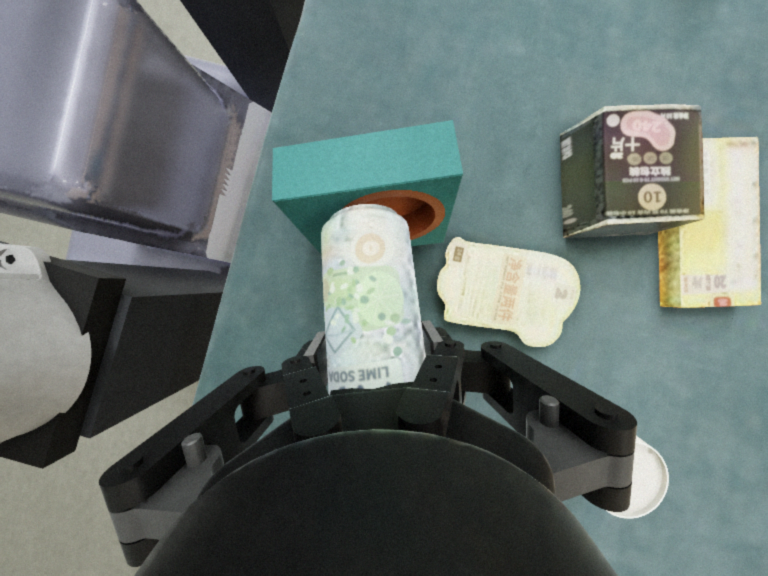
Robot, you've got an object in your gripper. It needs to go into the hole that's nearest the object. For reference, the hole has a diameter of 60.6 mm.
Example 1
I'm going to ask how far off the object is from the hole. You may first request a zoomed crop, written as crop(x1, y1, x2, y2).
crop(160, 60, 530, 430)
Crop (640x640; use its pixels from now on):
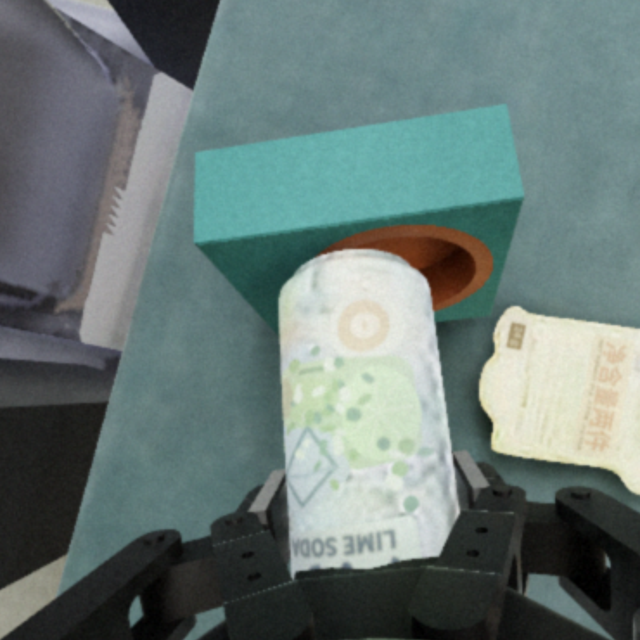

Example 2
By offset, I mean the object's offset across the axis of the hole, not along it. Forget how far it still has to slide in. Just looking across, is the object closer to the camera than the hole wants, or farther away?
closer

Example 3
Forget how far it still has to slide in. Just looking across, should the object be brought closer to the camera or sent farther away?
farther away

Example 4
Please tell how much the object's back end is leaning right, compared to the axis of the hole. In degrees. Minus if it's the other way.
0.5

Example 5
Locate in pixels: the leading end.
(353, 279)

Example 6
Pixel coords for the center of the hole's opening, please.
(398, 280)

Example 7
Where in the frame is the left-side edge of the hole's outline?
(321, 287)

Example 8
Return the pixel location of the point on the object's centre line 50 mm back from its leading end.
(365, 412)

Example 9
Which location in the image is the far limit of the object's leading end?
(358, 305)

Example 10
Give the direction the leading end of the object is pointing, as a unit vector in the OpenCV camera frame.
[-0.10, -0.97, 0.24]

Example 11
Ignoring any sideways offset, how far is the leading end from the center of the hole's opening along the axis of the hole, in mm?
3.7 mm

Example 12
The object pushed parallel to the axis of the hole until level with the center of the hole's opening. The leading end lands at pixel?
(352, 270)
